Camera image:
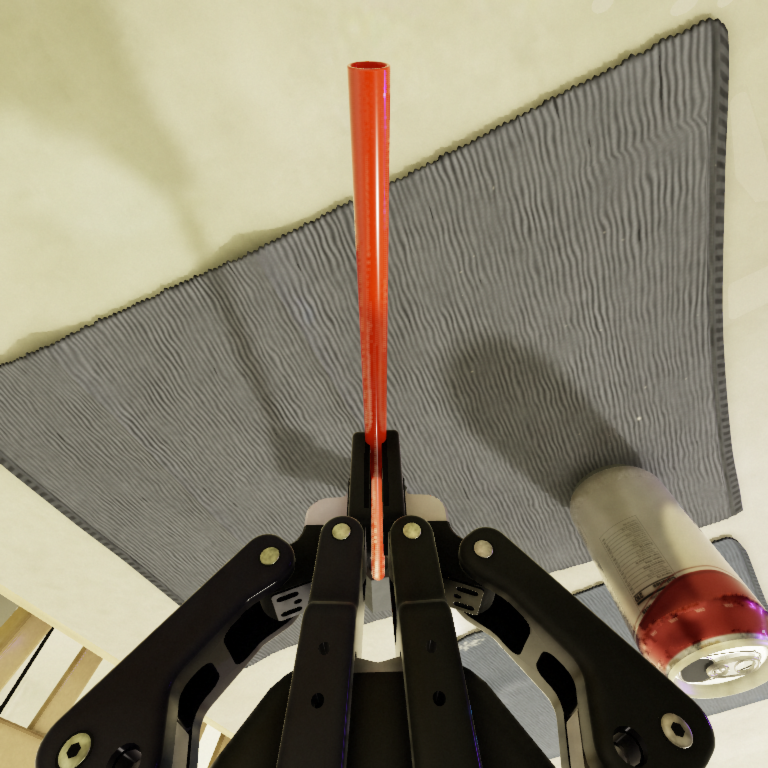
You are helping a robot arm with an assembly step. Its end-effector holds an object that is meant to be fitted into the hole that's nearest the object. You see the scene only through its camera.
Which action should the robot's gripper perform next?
Tilt the object's back end 15 degrees away from the viewer, pivoting on its leading end. Move the object 9.2 mm away from the viewer. Then guide it straight in.
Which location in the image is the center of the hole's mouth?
[378, 563]
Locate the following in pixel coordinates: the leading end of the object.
[378, 573]
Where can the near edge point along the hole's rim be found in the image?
[378, 573]
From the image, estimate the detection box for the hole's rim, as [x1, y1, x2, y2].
[366, 553, 389, 573]
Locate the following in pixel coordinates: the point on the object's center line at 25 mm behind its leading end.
[377, 555]
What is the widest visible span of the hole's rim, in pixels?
22 px
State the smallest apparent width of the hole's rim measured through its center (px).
19 px
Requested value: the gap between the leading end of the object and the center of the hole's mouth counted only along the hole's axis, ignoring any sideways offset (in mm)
3.4 mm
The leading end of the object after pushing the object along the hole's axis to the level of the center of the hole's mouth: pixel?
[378, 577]
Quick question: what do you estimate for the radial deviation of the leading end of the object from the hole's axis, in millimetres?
9.2 mm
